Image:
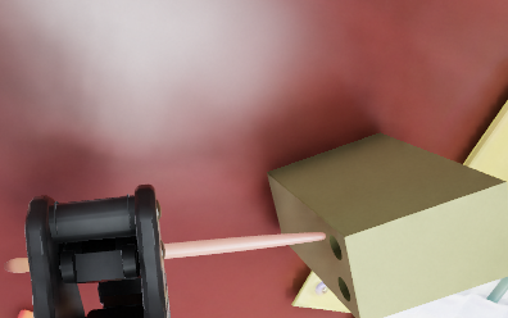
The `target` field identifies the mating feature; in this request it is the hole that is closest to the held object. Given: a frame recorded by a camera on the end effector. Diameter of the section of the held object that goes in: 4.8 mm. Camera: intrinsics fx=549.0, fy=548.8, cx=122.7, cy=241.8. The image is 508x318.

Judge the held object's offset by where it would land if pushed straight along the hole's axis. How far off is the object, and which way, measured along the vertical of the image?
5 mm toward the top
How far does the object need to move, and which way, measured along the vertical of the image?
5 mm toward the bottom
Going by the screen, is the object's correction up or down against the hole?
The correction is down on the screen.
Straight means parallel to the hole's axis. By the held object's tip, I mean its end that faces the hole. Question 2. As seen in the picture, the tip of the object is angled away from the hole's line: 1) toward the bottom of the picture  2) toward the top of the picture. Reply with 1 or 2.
1
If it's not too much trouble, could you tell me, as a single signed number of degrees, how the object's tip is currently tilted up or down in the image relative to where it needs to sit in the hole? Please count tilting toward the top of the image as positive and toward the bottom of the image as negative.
-14°
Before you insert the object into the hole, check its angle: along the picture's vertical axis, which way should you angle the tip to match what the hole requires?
Up
